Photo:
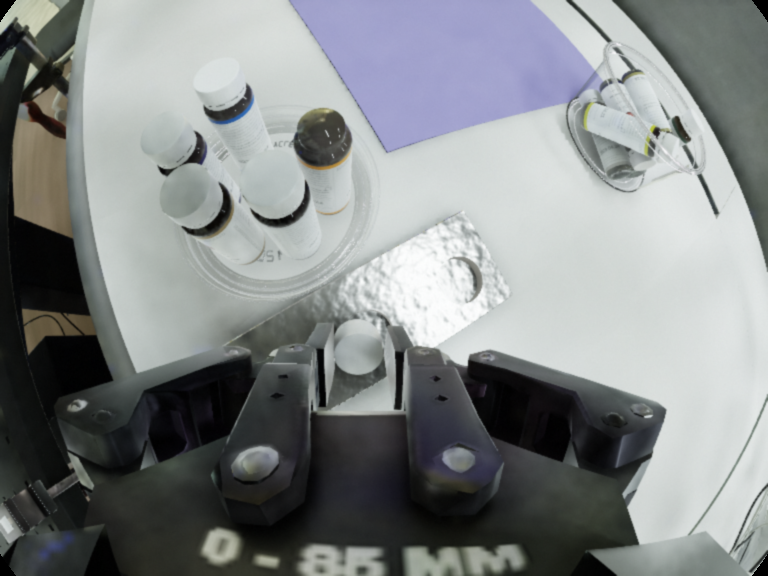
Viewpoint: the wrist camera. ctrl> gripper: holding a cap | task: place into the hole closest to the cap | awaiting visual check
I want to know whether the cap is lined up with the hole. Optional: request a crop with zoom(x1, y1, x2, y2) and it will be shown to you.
zoom(280, 260, 430, 410)
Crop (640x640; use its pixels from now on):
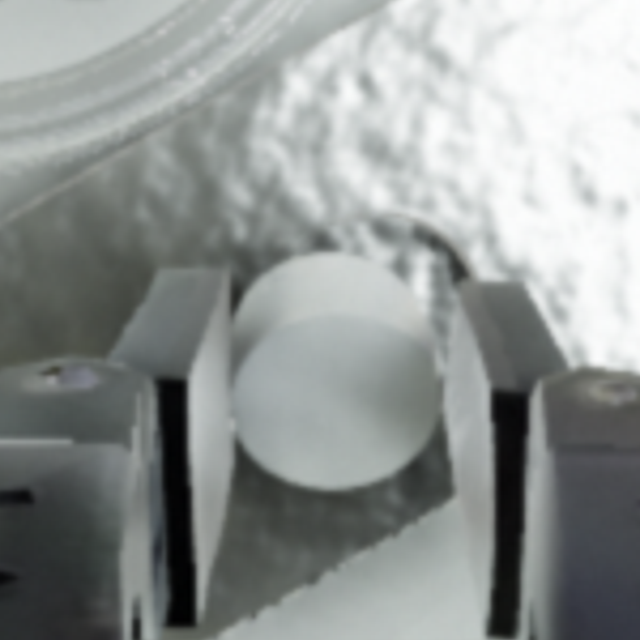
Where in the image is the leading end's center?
[327, 337]
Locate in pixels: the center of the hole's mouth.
[379, 321]
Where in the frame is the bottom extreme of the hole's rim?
[379, 431]
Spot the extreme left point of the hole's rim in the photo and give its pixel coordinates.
[268, 320]
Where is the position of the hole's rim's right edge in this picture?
[489, 321]
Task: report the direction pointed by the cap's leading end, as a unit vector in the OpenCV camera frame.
[-0.14, -0.36, 0.92]
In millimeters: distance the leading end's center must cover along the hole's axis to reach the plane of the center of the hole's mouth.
Hard to tell when looking along the axis: about 8 to 25 mm. A side view would help.
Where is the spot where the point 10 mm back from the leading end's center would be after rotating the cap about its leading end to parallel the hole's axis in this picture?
[329, 340]
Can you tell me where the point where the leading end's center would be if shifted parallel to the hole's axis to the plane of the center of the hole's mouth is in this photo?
[324, 333]
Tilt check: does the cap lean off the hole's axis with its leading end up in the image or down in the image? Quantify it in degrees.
Up, 28 degrees
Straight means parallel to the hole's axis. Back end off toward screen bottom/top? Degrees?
Toward screen bottom, 28°
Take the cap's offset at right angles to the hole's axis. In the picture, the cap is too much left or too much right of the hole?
Too much left
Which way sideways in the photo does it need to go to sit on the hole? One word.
right
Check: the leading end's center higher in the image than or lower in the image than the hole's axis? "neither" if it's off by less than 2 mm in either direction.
neither
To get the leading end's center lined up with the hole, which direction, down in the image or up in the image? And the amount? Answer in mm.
Up, 1.5 mm
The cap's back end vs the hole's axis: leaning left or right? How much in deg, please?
Right, 3 degrees
